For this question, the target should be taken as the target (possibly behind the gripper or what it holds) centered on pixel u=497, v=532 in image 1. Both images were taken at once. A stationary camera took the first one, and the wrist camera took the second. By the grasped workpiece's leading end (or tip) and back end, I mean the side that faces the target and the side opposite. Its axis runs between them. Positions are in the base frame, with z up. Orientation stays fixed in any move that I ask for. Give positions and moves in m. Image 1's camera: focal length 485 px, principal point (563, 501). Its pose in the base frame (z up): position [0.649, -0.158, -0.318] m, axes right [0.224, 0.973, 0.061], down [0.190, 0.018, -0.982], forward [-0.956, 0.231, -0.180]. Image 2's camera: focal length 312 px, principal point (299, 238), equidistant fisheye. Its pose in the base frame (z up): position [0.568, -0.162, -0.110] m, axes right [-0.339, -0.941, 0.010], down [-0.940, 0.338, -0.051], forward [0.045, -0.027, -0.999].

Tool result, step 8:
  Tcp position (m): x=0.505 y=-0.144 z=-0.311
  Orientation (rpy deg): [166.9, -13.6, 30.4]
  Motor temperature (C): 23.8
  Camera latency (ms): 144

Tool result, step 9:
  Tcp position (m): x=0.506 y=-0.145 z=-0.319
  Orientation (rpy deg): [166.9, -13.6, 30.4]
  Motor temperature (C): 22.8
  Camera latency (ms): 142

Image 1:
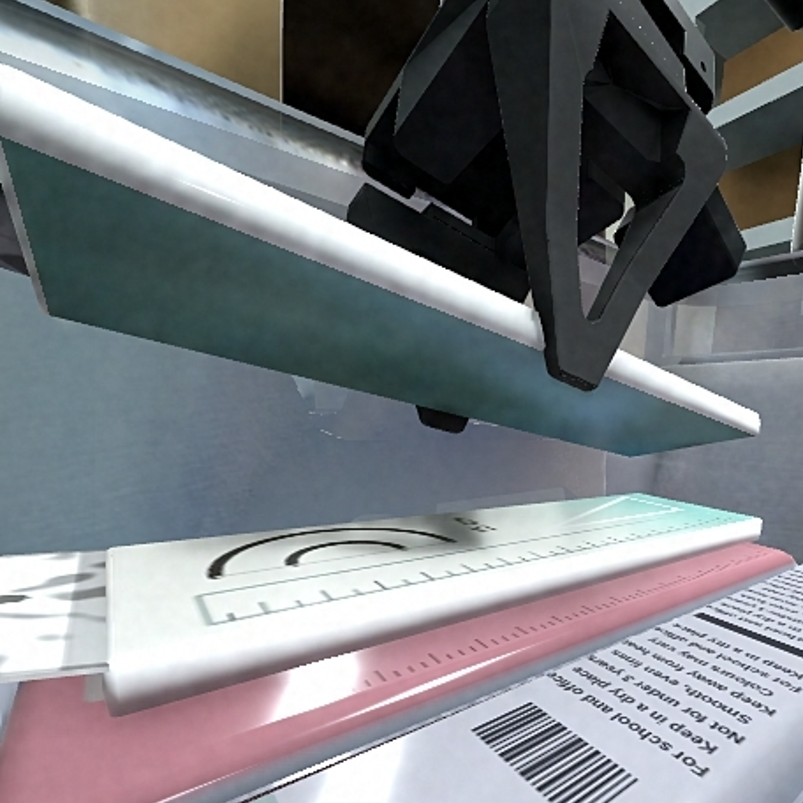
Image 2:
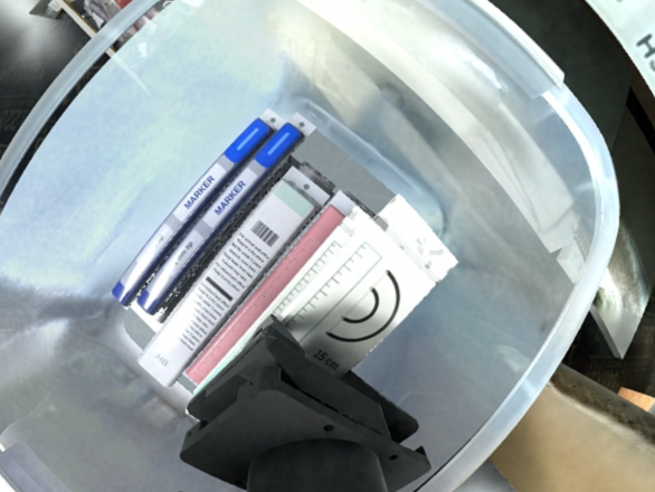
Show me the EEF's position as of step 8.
x=0.505 y=-0.144 z=-0.311
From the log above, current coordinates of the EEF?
x=0.506 y=-0.145 z=-0.319
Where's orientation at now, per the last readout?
[166.9, -13.6, 30.4]
